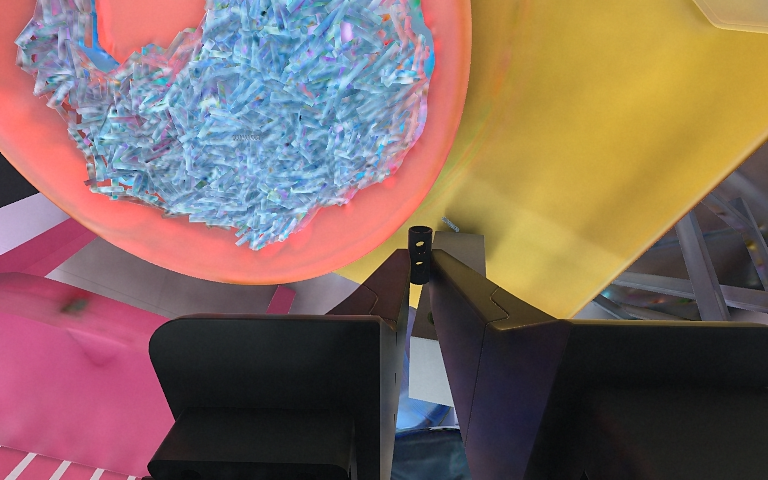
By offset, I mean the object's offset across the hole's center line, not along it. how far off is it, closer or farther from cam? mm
closer, 4.6 mm
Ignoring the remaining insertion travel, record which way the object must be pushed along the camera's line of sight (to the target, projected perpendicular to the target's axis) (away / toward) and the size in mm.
Away, 4.6 mm
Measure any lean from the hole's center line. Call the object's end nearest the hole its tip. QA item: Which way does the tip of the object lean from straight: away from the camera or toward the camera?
The tip leans 9° toward the camera.
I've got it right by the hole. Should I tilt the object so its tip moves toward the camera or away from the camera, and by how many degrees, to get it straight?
Tip away from the camera, 9°
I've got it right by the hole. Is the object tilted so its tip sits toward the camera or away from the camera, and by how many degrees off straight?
Tip toward the camera, 9°
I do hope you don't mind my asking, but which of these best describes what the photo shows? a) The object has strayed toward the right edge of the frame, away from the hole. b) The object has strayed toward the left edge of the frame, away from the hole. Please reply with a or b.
b
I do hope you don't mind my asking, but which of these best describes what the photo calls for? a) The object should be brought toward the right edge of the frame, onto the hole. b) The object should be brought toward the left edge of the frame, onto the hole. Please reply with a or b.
a
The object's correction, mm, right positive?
9.1 mm
